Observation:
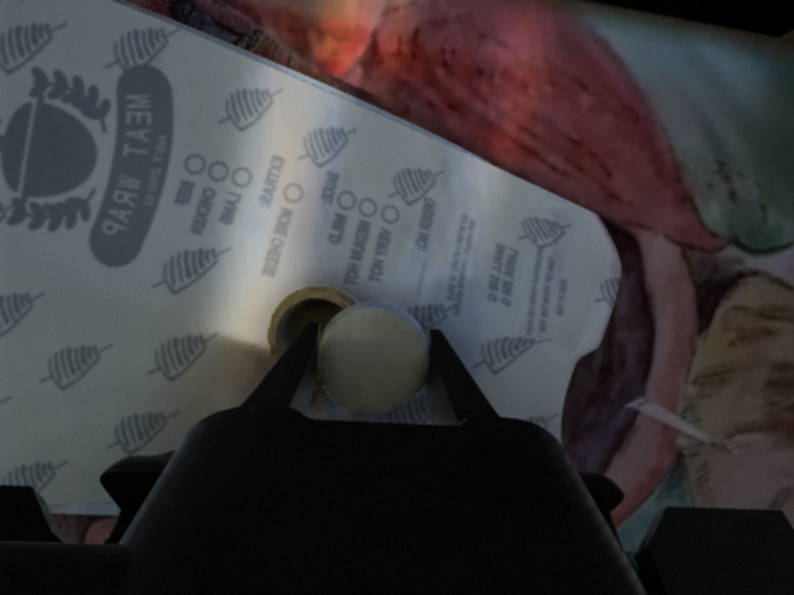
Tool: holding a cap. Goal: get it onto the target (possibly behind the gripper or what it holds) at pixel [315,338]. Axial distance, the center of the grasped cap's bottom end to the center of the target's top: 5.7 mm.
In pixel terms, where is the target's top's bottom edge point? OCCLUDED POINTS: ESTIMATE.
[316, 383]
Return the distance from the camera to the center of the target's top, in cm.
16.5 cm
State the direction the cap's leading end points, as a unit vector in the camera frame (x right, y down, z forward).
[-0.06, -0.23, 0.97]
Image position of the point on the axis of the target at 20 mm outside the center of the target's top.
[306, 346]
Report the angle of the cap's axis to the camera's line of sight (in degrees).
20
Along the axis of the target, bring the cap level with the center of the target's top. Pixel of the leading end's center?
[373, 352]
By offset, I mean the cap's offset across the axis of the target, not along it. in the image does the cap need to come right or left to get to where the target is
left
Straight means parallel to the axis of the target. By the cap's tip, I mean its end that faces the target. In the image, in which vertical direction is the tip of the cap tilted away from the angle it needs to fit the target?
Up
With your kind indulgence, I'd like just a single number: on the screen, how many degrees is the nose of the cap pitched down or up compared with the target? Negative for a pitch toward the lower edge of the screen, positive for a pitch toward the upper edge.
+11°
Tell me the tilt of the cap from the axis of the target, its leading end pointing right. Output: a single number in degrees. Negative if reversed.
-1
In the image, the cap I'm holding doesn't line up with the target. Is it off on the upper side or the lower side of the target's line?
lower
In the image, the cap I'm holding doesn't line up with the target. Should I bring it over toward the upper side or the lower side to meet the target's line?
upper
